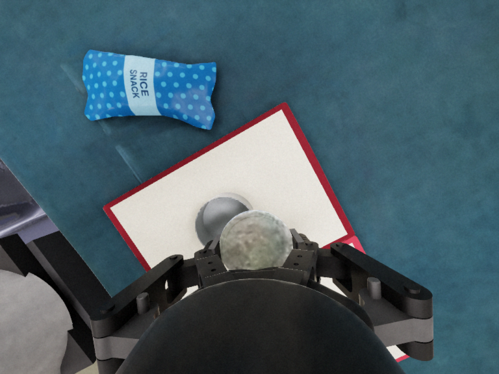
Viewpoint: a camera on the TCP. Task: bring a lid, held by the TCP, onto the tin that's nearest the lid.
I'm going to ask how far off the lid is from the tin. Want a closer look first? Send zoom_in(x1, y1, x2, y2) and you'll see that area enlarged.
zoom_in(140, 120, 380, 360)
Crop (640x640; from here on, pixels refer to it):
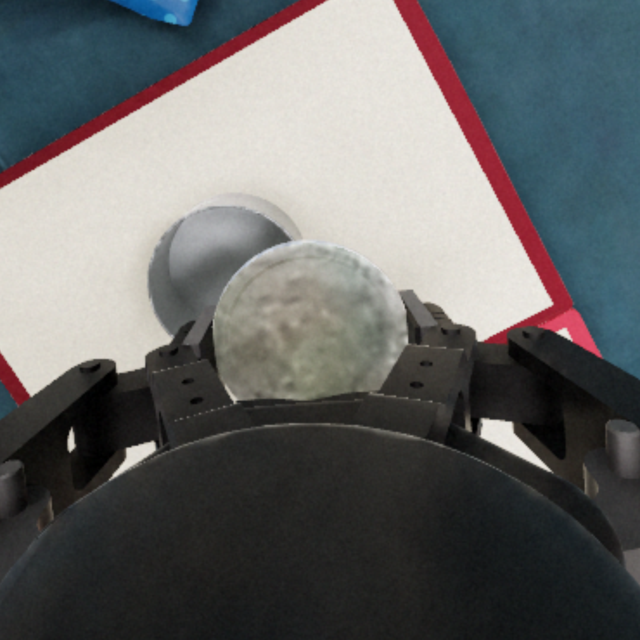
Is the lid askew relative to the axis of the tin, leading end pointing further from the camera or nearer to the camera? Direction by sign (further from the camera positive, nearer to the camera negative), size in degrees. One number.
2
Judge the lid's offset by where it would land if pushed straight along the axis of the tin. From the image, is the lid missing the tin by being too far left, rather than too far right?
No
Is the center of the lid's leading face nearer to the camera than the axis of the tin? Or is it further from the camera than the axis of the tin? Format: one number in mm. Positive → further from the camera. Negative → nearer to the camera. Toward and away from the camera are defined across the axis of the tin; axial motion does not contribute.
0.9
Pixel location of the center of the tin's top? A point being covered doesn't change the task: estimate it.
(227, 284)
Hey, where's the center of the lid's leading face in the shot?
(310, 335)
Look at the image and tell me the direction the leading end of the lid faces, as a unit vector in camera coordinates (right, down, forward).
[0.02, -0.11, 0.99]
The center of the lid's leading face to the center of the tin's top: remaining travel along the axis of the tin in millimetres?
27.2 mm
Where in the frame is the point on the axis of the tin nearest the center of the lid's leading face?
(215, 316)
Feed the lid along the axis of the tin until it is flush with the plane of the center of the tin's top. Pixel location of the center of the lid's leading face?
(308, 301)
